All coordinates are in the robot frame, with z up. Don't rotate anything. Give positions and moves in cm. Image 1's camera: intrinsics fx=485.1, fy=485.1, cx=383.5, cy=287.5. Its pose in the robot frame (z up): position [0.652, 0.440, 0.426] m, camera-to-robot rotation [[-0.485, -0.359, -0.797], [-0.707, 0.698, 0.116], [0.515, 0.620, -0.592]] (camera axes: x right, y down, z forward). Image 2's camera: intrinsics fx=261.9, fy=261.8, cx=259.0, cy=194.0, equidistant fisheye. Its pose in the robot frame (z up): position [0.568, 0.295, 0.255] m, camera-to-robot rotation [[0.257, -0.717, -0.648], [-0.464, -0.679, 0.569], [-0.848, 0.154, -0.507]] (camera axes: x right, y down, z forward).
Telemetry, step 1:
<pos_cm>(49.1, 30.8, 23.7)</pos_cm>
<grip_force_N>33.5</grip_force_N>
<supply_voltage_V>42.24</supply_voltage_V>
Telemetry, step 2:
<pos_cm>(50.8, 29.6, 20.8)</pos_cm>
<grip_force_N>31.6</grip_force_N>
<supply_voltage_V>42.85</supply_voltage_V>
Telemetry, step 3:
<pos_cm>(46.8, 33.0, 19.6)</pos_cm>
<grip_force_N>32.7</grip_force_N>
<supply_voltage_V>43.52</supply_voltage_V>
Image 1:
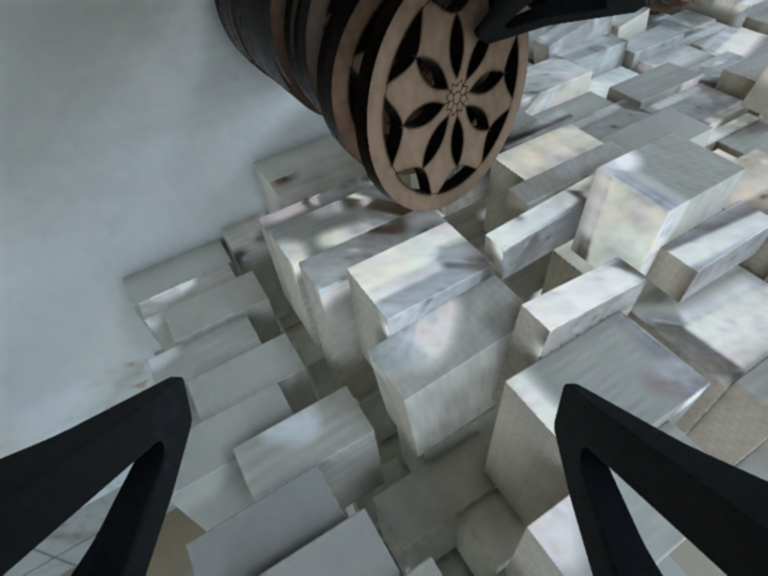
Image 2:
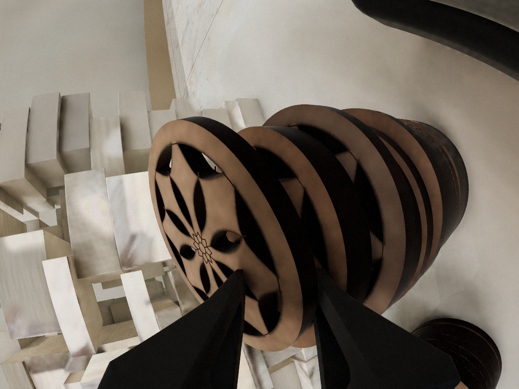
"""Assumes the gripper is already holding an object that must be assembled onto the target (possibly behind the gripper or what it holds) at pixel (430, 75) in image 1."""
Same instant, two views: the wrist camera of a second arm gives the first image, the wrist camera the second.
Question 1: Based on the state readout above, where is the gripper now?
(46.8, 33.0, 19.6)

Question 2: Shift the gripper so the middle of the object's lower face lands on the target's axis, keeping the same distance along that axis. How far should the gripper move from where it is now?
(-0.4, -0.6, 0.0)

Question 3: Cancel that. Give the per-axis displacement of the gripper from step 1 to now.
(-2.3, 2.2, -4.1)
